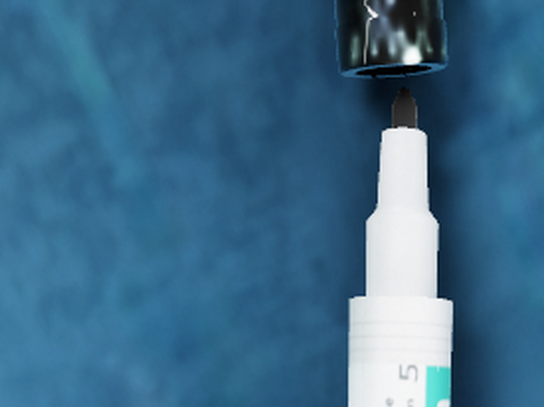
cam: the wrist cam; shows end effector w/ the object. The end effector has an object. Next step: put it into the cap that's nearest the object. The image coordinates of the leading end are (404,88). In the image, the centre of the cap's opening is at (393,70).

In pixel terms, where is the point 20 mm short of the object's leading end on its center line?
(402,225)
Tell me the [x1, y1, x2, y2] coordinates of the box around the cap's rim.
[355, 65, 431, 76]
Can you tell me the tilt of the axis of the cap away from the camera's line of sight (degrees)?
84
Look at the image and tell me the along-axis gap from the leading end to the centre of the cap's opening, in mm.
2
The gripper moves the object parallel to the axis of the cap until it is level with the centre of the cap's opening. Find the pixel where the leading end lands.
(403,71)
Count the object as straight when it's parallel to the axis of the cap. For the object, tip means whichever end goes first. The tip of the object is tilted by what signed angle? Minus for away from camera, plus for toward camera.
-13°
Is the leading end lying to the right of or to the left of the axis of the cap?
right
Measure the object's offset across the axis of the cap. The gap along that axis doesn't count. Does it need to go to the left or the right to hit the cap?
left
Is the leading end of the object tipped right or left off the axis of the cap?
right
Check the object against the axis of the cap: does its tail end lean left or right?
left
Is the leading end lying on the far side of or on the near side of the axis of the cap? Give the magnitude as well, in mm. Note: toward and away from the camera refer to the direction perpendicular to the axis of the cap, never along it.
Unclear from this view: probably between 6 mm to the near side and 4 mm to the far side. A closer look or another angle would help.
